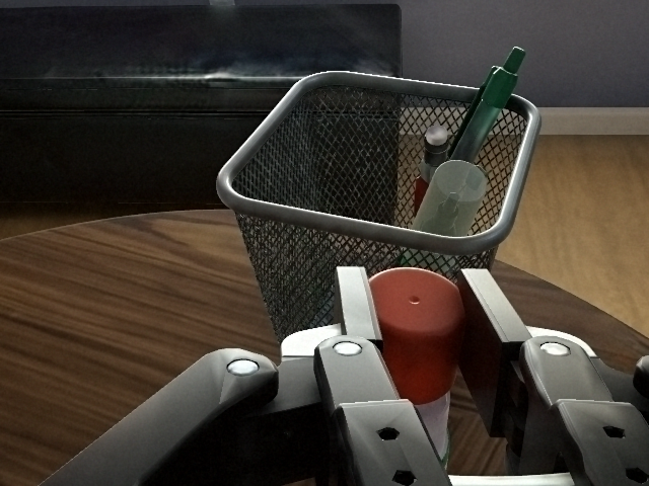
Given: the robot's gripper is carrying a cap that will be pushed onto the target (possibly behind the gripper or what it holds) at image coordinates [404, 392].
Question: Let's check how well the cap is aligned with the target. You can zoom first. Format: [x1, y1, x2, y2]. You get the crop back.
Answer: [300, 270, 490, 460]
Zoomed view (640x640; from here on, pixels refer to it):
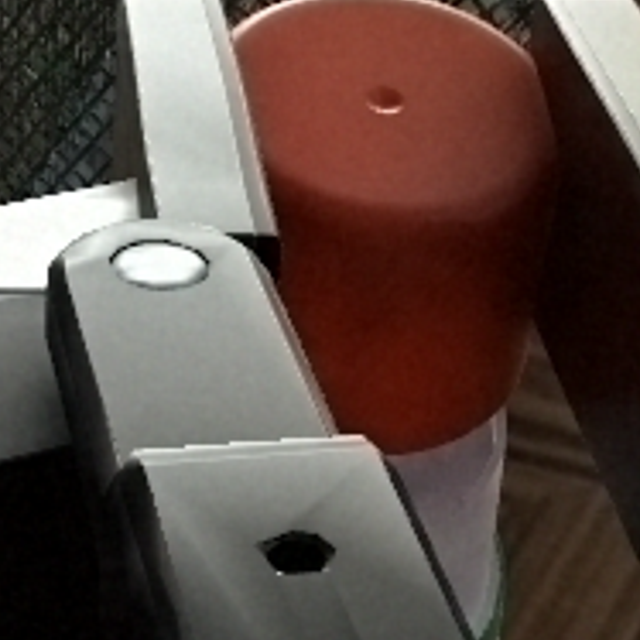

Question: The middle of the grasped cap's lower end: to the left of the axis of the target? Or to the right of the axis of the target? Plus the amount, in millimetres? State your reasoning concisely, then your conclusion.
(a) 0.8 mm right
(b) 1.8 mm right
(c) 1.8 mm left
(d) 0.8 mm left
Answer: Bottom at (347, 319), target at (352, 412)
Gap along the axis ≈ 10.8 mm
Pushed straight on, it lands at (341, 412)
Its miss has a component of 11.1 px to the left
Scale that way ≈ 13.21 px/mm
Offset = 11.1 / 13.21 = 0.8 mm
=> d

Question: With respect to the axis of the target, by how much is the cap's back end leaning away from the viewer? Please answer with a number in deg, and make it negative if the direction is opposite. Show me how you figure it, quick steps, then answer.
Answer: If it were straight, the cap would be seen about 40° from end-on
It's seen about 44° from end-on
Its back end leans 44 - 40 = 4° away from the viewer, so its bottom points toward the viewer
=> 4

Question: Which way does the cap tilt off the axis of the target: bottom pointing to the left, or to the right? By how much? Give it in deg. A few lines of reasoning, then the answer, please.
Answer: Bottom at (347, 319)
20 mm back along its center line: (382, 116)
If it were straight, that would be at (359, 127)
The difference has a component of 22.6 px to the right
At about 14.76 px/mm, that's 22.6 / 14.76 = 1.5 mm
Its back end leans asin(1.5 / 20) = 4° that way, so its bottom points to the left
=> left, 4°

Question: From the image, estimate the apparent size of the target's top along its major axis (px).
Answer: 308 px

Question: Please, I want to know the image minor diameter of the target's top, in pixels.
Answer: 244 px

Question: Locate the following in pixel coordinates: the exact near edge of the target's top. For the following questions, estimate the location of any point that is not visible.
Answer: (345, 541)

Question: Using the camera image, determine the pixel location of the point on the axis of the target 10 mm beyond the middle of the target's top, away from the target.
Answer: (358, 326)

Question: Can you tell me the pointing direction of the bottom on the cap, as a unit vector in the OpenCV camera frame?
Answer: [-0.05, 0.80, 0.60]

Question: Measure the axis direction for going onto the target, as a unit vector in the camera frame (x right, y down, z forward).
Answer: [0.03, 0.76, 0.64]
